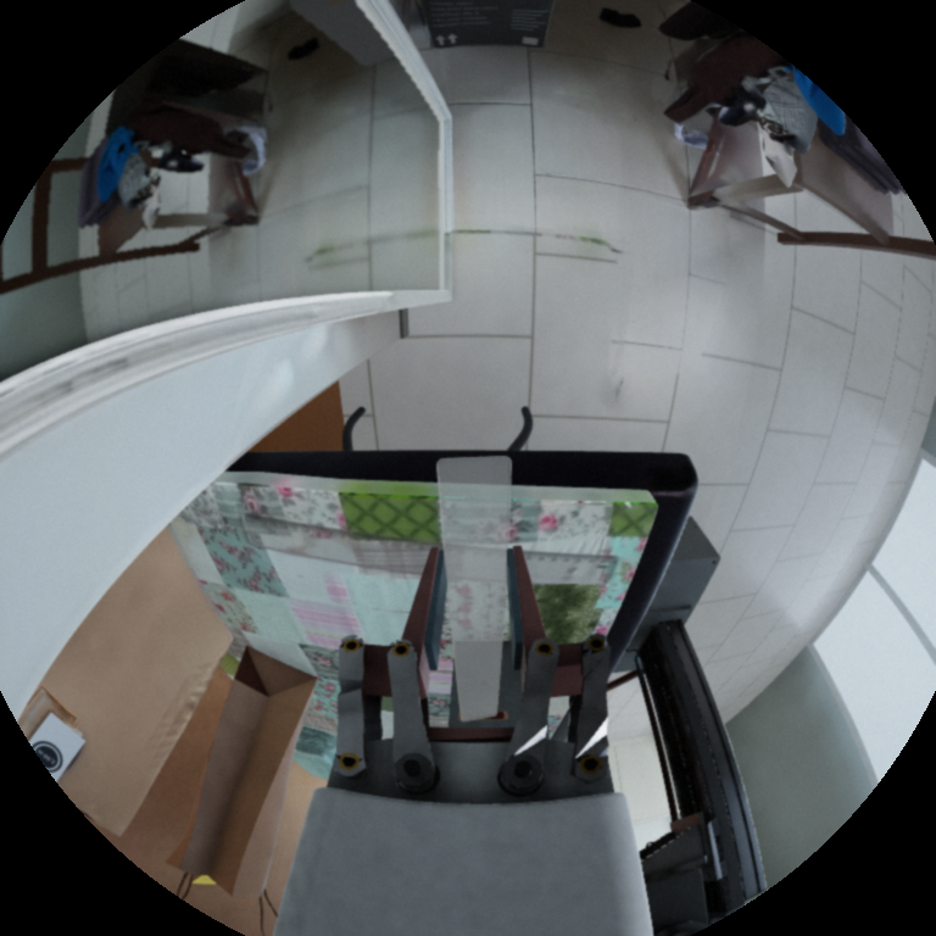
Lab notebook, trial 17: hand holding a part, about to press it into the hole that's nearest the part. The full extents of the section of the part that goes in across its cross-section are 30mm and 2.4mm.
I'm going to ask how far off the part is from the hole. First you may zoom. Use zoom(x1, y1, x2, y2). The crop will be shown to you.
zoom(410, 620, 540, 750)
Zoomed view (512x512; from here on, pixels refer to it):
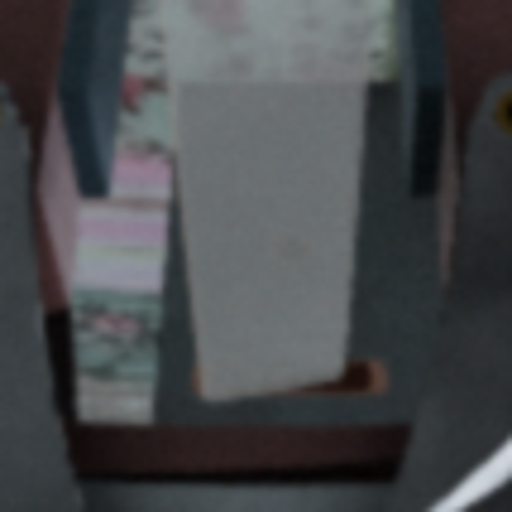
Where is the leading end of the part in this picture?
(273, 388)
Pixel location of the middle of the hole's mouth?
(290, 378)
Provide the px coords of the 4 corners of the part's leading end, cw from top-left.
(204, 395), (339, 371), (341, 380), (206, 404)
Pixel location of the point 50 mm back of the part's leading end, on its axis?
(271, 274)
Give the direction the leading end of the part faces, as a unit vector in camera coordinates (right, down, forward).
[0.03, 0.92, 0.40]
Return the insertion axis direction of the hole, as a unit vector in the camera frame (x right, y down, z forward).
[0.05, 0.88, 0.47]
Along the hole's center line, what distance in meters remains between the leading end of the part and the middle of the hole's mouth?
Hard to tell from this far: about 0.000 to 0.010 m. A closer look would settle it.
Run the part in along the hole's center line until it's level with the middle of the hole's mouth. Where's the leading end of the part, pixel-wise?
(273, 390)
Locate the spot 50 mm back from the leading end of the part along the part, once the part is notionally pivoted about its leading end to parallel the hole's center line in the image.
(266, 293)
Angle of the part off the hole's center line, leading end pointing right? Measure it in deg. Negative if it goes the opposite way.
-1
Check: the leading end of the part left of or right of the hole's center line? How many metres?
Left, 0.004 m
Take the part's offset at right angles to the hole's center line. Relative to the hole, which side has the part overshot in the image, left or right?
Left
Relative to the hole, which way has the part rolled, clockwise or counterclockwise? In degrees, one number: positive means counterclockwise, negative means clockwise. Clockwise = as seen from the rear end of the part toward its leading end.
13
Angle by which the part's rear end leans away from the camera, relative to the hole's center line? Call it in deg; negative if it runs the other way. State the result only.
5
